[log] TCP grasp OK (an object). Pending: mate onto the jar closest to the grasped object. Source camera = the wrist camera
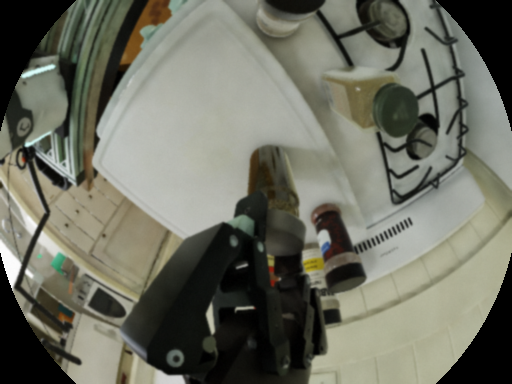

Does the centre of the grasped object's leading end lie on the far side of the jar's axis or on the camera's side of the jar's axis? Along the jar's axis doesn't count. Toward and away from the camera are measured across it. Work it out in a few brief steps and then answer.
Leading end at (275, 227), jar at (274, 217)
Gap along the axis ≈ 11.2 mm
Pushed straight on, it lands at (274, 215)
Its miss has a component of 1.9 px towards the camera
Scale that way ≈ 0.88 px/mm
Offset = 1.9 / 0.88 = 2.2 mm
Final answer: Camera's side

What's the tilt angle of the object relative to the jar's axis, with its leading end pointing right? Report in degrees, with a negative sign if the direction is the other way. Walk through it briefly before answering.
Leading end at (275, 227)
10 mm back along its center line: (272, 239)
If it were straight, that would be at (275, 238)
The difference has a component of 3.5 px left
At about 1.46 px/mm, that's 3.5 / 1.46 = 2.4 mm
Its tail end leans asin(2.4 / 10) = 14° that way, so its leading end points right
Final answer: 14

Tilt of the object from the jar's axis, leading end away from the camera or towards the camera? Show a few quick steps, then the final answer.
Leading end at (275, 227)
10 mm back along its center line: (272, 239)
If it were straight, that would be at (275, 238)
The difference has a component of 1.2 px away from the camera
At about 0.84 px/mm, that's 1.2 / 0.84 = 1.4 mm
Its tail end leans asin(1.4 / 10) = 8° that way, so its leading end points towards the camera
Final answer: Towards

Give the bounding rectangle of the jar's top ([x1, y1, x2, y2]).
[249, 198, 299, 233]

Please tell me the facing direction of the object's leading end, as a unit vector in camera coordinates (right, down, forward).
[0.23, -0.74, 0.63]

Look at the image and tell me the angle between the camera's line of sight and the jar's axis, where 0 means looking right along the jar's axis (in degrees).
48
